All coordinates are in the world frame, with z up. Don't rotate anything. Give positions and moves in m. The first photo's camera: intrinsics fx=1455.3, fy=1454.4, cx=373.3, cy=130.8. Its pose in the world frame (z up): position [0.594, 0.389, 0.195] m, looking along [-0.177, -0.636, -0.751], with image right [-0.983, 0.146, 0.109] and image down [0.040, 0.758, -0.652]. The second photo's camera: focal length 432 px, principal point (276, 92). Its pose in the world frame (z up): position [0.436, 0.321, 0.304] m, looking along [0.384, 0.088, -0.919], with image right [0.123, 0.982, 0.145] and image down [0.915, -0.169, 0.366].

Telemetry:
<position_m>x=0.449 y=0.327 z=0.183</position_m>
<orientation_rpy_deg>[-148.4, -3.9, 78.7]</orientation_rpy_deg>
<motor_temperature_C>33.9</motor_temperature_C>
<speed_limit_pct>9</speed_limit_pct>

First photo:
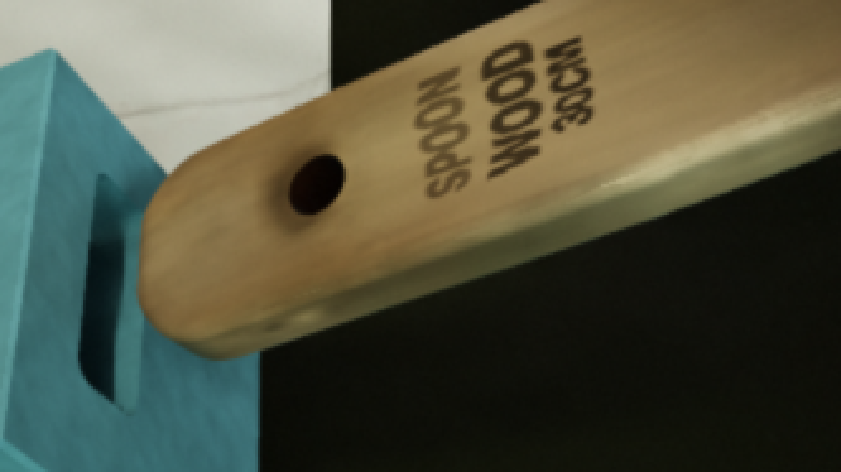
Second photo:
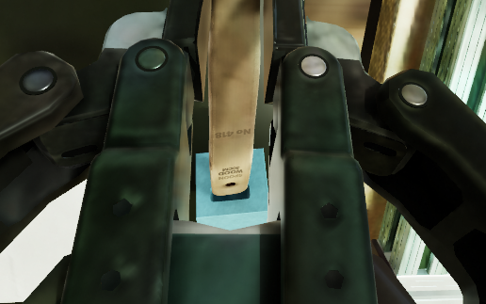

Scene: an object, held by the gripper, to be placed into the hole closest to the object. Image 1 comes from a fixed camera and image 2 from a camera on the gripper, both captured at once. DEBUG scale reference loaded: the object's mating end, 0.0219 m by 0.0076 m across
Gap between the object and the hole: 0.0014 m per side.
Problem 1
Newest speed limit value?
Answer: 9%
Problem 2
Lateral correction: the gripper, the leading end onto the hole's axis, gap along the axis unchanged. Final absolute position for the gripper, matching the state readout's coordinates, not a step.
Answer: x=0.449 y=0.327 z=0.183
